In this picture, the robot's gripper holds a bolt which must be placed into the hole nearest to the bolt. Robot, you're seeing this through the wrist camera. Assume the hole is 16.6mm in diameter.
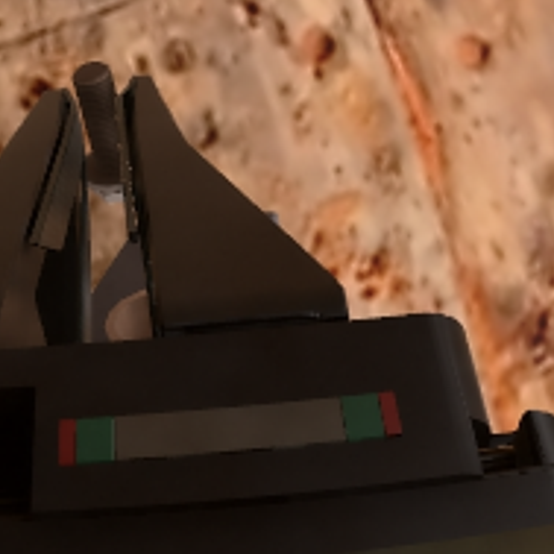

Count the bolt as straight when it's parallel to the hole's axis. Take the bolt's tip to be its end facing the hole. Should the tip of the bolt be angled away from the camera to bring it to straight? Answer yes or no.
no
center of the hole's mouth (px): [154, 318]
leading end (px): [121, 188]
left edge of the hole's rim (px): [114, 328]
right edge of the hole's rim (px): [193, 307]
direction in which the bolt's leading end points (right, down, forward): [0.20, 0.76, 0.61]
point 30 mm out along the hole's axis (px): [122, 194]
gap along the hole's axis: 31 mm
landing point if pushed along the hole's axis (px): [153, 316]
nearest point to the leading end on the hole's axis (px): [121, 189]
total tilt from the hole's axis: 8 degrees
